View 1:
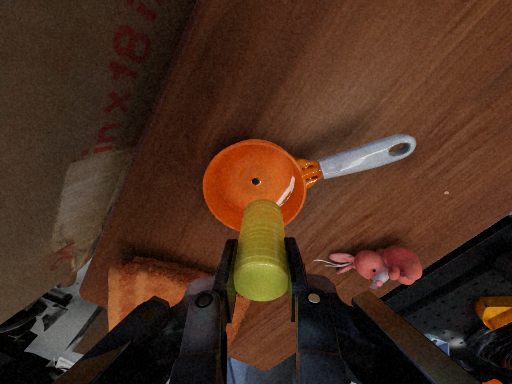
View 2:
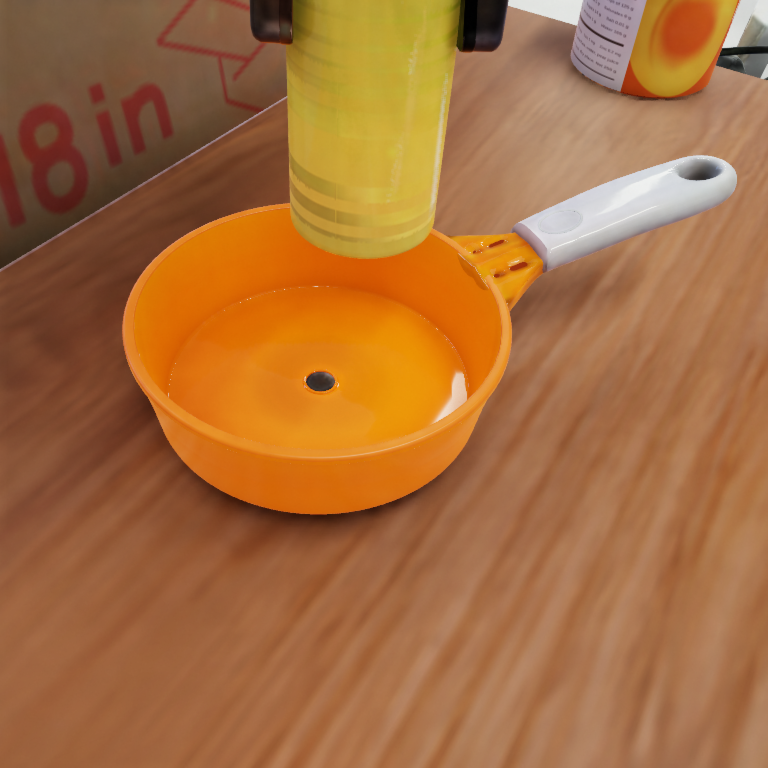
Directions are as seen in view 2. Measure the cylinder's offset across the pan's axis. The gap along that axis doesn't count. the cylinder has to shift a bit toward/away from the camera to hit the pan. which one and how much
away, 4 mm
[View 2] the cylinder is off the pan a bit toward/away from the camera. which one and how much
toward, 4 mm
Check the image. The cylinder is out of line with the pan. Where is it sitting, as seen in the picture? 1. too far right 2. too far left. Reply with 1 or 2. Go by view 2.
1
